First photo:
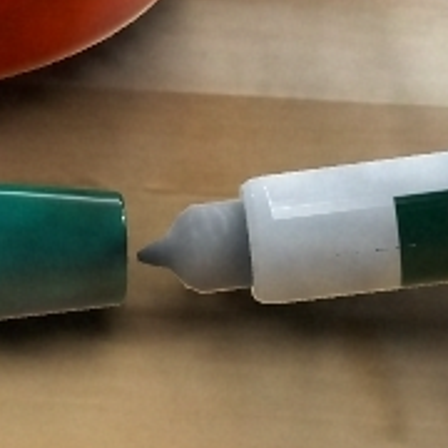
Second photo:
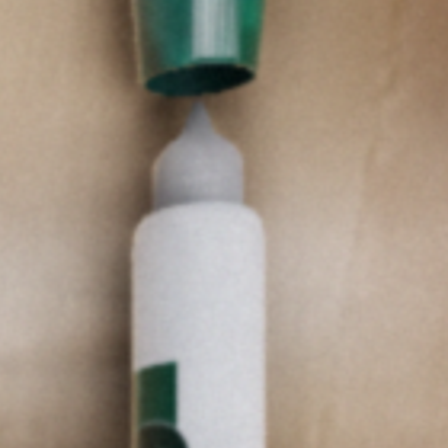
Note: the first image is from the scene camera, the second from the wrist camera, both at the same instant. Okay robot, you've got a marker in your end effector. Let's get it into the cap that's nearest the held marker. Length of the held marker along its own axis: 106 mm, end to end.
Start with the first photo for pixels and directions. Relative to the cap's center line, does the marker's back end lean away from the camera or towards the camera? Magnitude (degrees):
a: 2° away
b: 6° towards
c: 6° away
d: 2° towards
b

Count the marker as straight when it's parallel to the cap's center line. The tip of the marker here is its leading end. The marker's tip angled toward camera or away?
away
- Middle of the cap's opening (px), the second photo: (198, 80)
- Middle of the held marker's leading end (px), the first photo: (137, 257)
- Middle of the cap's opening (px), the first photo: (121, 248)
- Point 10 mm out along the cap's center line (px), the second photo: (198, 164)
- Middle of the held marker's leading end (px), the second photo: (197, 103)
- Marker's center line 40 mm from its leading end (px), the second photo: (197, 413)

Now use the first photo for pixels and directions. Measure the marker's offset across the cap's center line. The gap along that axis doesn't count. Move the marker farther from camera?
No

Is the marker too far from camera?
Yes
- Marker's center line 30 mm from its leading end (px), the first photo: (357, 228)

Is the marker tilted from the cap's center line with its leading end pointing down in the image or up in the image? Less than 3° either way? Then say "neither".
Down

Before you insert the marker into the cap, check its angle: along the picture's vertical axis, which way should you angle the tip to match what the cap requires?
Up
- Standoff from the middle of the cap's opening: 2.3 mm
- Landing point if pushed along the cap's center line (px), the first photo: (120, 257)
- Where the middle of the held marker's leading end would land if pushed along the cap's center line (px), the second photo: (198, 84)
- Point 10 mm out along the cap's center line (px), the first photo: (195, 245)

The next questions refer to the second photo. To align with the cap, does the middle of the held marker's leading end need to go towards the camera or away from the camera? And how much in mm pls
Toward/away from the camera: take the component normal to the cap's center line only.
Towards, 1.8 mm

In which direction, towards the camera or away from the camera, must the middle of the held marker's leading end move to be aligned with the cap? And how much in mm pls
Towards, 1.8 mm
